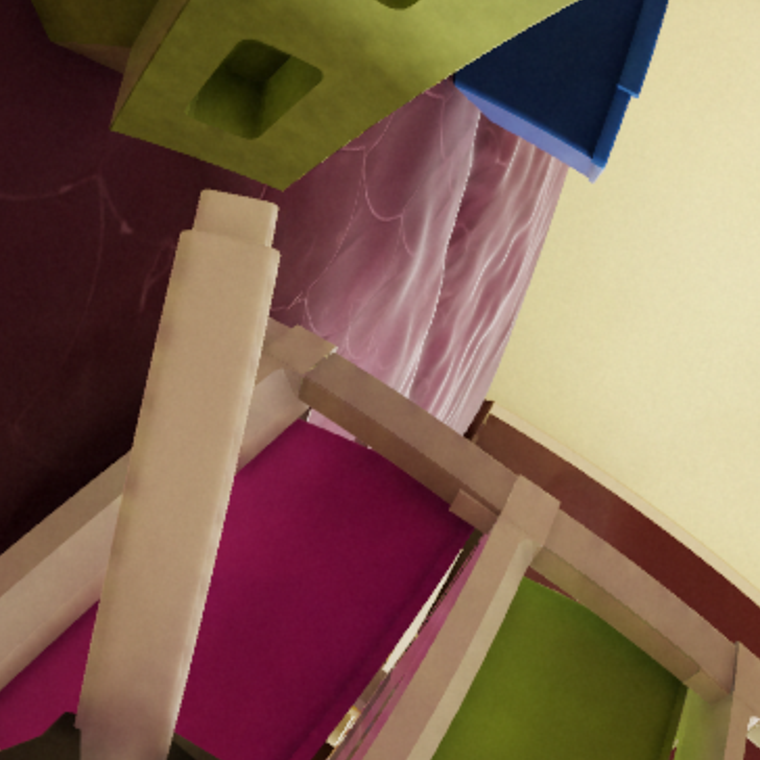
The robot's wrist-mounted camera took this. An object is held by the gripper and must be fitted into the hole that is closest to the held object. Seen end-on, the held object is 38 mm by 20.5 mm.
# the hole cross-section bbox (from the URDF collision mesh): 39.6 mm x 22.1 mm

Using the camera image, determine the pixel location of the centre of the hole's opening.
(249, 93)

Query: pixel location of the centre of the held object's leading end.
(235, 226)

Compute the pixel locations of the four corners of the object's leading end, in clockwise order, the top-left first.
(201, 187), (279, 204), (262, 259), (199, 245)

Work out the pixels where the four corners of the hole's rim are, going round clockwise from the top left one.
(244, 34), (329, 73), (253, 142), (180, 114)

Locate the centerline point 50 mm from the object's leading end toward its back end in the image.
(190, 433)

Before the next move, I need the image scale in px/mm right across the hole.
4.0

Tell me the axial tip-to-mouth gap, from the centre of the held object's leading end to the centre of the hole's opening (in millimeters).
41.6 mm

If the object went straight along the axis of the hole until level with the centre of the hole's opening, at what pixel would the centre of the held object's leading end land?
(258, 93)

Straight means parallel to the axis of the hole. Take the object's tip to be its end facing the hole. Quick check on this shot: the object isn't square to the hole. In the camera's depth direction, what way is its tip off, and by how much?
Toward the camera, 4.0°

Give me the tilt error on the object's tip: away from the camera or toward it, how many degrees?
Toward the camera, 4.0°

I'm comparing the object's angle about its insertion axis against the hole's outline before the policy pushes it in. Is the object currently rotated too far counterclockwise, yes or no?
Yes.

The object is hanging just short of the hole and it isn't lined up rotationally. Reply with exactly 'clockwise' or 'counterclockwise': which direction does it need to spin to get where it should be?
clockwise

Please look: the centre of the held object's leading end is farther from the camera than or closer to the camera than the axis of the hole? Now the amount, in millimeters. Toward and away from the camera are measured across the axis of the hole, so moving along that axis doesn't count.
closer, 0.6 mm

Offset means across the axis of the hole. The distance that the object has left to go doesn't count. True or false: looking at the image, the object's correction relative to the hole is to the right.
False

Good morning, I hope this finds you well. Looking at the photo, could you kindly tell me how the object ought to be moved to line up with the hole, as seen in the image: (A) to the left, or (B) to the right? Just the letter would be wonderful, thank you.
A
